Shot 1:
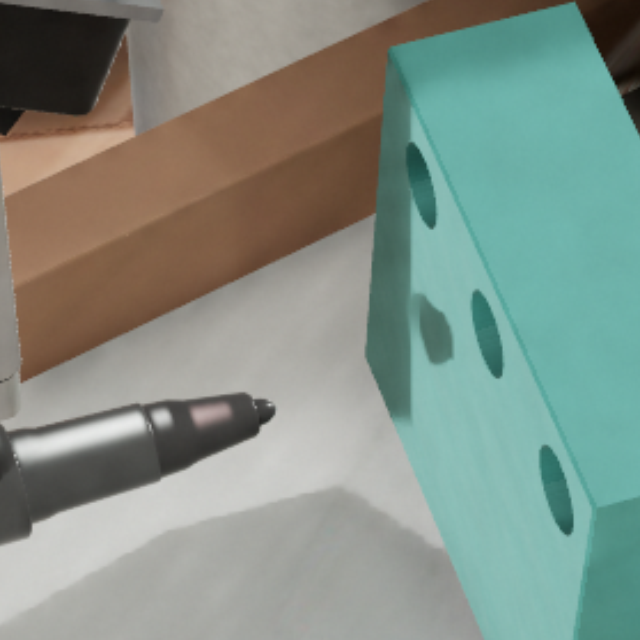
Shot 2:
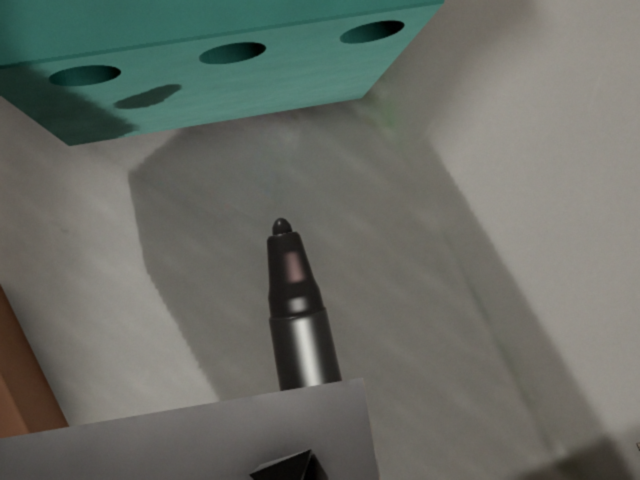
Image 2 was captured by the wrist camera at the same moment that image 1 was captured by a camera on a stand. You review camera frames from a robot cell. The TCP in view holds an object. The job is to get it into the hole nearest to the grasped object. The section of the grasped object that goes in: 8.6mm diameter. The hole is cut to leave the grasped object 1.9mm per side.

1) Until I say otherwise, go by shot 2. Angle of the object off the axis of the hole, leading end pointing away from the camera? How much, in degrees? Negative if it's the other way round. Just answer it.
-2
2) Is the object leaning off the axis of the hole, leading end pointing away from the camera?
no
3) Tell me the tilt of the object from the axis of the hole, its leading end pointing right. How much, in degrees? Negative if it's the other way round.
0
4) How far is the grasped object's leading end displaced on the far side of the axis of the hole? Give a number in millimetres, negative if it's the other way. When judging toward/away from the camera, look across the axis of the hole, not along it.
0
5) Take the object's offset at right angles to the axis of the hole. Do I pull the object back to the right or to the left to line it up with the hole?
left
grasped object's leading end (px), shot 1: (275, 407)
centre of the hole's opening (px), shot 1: (487, 334)
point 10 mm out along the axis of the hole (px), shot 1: (416, 352)
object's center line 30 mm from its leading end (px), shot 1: (56, 467)
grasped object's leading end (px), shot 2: (279, 217)
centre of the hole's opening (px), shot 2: (232, 53)
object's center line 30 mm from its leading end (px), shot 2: (310, 379)
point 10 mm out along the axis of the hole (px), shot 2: (243, 108)
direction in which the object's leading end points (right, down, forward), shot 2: [-0.18, -0.98, -0.03]
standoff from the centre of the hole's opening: 31 mm
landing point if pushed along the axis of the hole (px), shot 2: (247, 51)
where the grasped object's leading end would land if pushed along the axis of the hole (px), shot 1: (494, 350)
